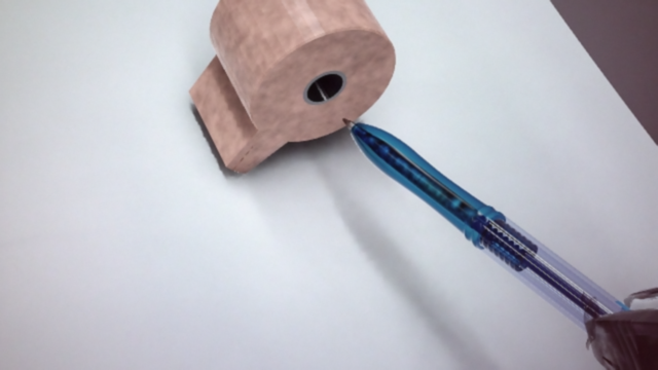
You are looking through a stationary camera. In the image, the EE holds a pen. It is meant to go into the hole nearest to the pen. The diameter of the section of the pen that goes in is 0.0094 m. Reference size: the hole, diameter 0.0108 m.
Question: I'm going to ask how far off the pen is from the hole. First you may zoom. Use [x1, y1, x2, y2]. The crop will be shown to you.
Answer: [250, 50, 430, 230]
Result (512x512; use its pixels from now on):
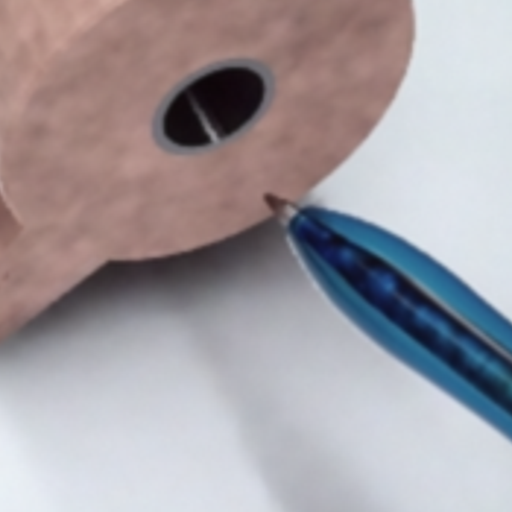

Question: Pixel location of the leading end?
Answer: [265, 195]

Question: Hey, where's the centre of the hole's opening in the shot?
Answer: [213, 107]

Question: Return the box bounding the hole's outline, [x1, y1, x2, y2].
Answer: [163, 67, 264, 146]

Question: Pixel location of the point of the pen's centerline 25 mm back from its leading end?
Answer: [442, 330]

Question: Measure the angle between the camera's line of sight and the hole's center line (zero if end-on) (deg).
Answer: 54.7 degrees

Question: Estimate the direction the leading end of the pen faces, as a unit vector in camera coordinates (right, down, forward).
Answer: [-0.64, -0.52, 0.57]

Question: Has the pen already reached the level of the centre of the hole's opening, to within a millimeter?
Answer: No

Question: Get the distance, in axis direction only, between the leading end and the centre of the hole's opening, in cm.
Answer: 1.16 cm

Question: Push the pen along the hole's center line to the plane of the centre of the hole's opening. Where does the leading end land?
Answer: [214, 109]

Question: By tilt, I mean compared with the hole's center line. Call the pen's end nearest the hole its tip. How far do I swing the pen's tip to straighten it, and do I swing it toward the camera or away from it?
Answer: 4.5°, toward the camera

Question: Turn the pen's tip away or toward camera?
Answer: toward

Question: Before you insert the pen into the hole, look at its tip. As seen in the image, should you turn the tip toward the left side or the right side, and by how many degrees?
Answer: The right side, 18.0 degrees
